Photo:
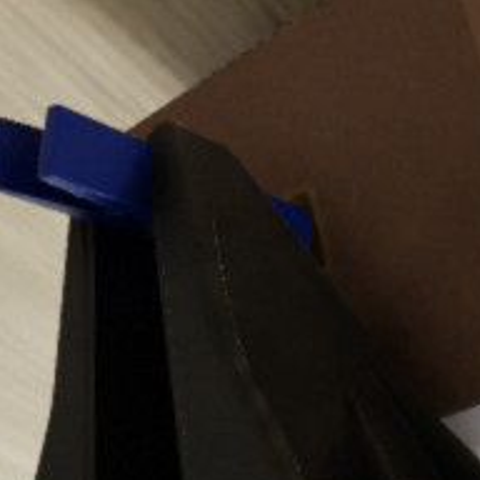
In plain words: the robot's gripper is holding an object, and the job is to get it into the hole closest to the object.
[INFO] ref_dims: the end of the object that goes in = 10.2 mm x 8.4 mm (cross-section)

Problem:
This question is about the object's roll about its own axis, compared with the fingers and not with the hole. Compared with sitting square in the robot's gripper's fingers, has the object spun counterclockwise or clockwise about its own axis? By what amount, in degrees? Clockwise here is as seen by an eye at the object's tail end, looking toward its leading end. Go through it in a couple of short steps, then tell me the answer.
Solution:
Across its leading end, its midline runs from (280, 273) to (285, 215)
Square in the fingers, that would run from (286, 272) to (279, 217)
So it's rolled about 15° clockwise
So: 15° clockwise

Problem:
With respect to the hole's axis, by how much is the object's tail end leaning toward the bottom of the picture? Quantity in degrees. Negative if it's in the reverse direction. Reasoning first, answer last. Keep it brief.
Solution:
Leading end at (282, 244)
30 mm back along its center line: (119, 183)
If it were straight, that would be at (108, 206)
The difference has a component of 25.2 px toward the top of the picture
At about 9.0 px/mm, that's 25.2 / 9.0 = 2.8 mm
Its tail end leans asin(2.8 / 30) = 5° that way, so its leading end points toward the bottom of the picture
So: -5

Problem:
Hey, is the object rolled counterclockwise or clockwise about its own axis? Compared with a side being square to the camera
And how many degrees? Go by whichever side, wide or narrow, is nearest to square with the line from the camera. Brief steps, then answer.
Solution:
Across its leading end, its midline runs from (280, 273) to (285, 215)
Square to the camera, that would run from (272, 272) to (293, 216)
So it's rolled about 20° counterclockwise
So: 20° counterclockwise

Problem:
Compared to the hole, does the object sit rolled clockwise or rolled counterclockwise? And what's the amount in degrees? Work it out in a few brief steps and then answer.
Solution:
Across its leading end, its midline runs from (280, 273) to (285, 215)
Matched to the hole, that would run from (288, 271) to (277, 217)
So it's rolled about 18° clockwise
So: 18° clockwise

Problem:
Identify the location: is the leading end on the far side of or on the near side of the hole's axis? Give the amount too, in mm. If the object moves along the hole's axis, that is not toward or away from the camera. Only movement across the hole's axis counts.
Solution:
6.5 mm to the near side

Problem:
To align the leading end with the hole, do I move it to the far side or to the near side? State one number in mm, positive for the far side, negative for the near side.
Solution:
6.5

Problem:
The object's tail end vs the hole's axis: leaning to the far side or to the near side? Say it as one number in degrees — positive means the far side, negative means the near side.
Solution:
-1

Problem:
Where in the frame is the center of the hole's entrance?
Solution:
(279, 249)

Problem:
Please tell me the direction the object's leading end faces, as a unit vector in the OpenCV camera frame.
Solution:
[0.66, 0.30, 0.69]

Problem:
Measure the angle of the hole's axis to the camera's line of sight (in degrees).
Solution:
41

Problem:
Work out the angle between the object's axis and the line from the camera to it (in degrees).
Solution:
40

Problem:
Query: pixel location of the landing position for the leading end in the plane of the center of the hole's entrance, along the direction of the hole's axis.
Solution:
(316, 251)

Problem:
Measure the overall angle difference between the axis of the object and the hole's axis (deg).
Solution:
6
